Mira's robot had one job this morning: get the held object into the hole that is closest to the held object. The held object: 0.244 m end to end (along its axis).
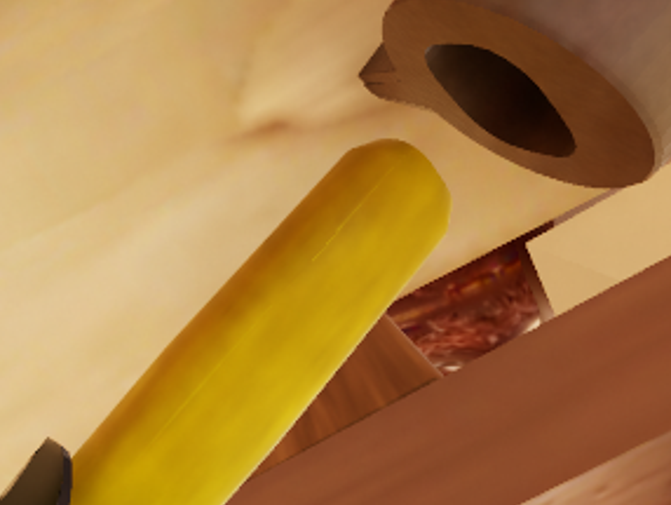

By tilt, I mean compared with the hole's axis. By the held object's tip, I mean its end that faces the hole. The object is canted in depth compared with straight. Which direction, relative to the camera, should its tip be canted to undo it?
Toward the camera

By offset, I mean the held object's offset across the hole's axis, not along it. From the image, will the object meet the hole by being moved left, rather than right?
No

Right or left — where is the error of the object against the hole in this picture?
Left

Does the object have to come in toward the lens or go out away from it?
in
